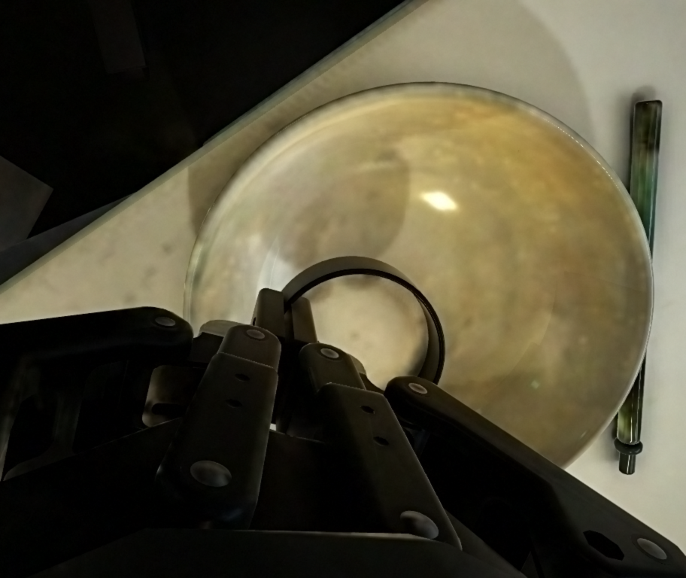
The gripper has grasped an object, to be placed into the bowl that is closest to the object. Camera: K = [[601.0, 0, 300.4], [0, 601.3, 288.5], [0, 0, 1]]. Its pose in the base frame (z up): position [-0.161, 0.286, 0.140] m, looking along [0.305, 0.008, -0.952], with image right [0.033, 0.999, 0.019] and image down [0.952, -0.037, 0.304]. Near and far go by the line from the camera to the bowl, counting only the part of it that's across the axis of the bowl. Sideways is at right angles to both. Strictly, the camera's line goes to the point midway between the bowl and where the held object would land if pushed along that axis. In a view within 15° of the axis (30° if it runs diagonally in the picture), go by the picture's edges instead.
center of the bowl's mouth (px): (412, 330)
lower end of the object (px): (348, 338)
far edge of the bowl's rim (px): (477, 505)
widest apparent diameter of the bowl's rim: 450 px
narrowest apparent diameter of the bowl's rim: 416 px
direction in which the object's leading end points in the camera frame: [-0.09, -0.29, 0.95]
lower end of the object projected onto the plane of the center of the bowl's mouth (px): (347, 335)

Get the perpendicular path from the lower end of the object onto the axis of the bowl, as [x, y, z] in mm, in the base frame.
[-0.9, 19.5, 0.0]

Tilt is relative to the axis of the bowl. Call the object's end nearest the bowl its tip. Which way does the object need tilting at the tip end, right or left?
Right

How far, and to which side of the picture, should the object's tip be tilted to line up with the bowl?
3.9° to the right

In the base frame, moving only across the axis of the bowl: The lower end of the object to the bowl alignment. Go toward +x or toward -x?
-x

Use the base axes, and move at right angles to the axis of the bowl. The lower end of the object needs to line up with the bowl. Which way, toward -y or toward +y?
+y

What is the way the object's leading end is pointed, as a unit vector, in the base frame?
[0.01, -0.07, -1.00]

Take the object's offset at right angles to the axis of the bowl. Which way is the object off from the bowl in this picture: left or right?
left
